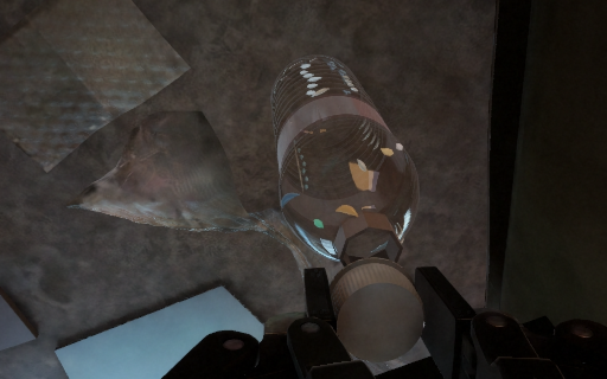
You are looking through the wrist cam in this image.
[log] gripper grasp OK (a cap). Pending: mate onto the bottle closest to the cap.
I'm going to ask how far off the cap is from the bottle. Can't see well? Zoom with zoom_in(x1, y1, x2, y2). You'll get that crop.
zoom_in(240, 160, 450, 370)
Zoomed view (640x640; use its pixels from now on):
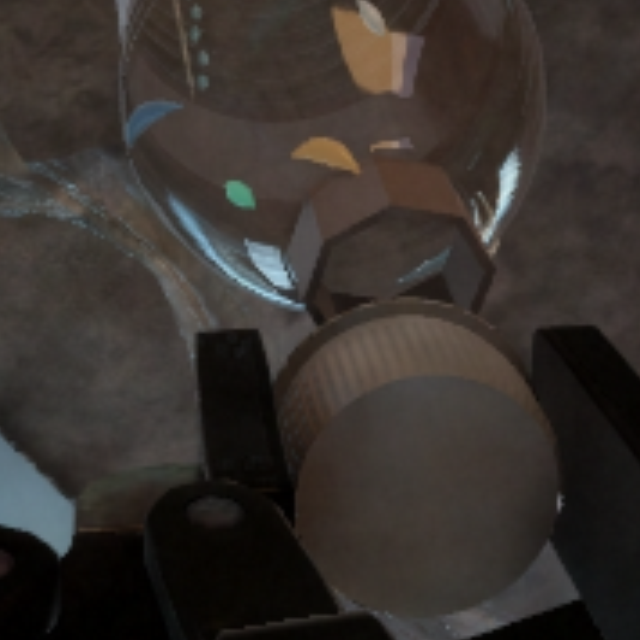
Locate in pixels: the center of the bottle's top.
(399, 287)
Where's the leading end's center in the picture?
(399, 428)
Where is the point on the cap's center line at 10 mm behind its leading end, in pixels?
(417, 471)
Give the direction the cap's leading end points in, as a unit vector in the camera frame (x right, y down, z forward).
[-0.05, -0.23, 0.97]
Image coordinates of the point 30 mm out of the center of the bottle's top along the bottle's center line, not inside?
(457, 452)
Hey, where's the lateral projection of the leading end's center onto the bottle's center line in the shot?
(445, 418)
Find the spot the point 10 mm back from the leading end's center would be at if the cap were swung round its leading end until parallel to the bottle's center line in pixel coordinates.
(419, 492)
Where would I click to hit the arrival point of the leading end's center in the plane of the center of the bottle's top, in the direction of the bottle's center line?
(358, 296)
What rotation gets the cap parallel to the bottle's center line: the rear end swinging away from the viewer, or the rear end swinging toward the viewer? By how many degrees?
15° away
